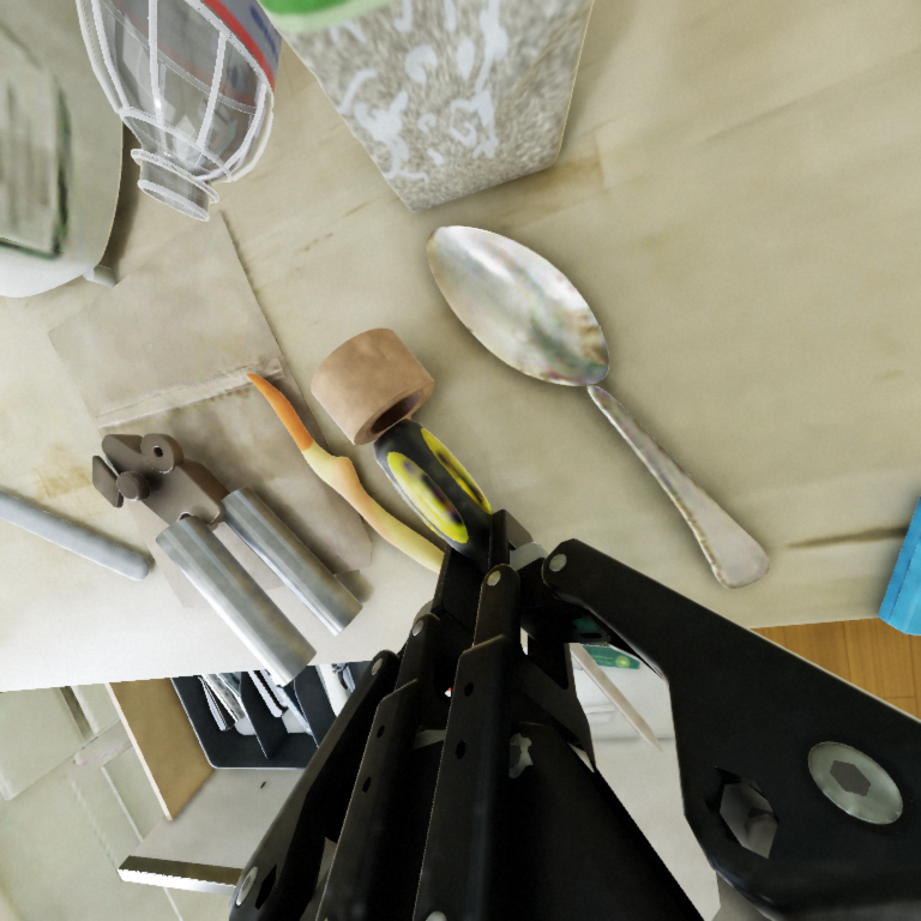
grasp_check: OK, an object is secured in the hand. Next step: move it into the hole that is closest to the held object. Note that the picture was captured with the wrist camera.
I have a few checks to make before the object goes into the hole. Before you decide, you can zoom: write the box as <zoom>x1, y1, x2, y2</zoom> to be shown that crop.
<zoom>280, 330, 560, 610</zoom>
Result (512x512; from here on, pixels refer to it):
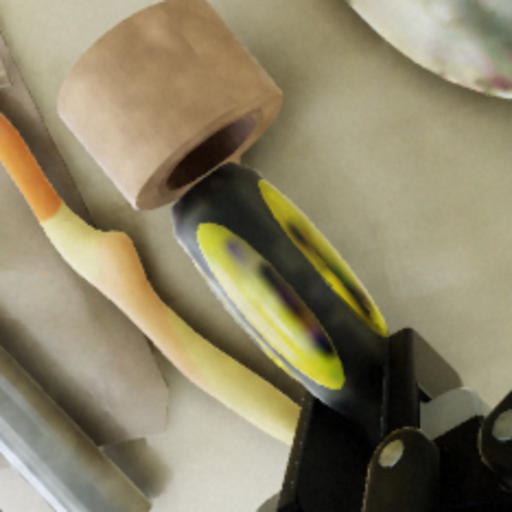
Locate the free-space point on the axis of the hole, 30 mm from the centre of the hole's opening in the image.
(296, 257)
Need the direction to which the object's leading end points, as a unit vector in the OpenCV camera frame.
[-0.64, -0.76, -0.08]
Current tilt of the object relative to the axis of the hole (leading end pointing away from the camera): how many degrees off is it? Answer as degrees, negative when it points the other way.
-4
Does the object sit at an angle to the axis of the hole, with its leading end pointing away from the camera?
No
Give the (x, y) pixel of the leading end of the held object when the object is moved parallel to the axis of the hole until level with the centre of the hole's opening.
(191, 173)
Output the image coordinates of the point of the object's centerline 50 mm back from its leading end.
(338, 346)
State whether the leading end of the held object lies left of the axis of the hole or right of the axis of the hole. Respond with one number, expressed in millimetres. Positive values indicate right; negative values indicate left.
-6
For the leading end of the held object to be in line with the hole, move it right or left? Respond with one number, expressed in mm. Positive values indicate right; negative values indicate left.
6
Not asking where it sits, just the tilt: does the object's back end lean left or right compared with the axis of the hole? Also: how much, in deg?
Right, 1°
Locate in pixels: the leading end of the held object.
(199, 183)
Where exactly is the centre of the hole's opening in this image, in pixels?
(212, 153)
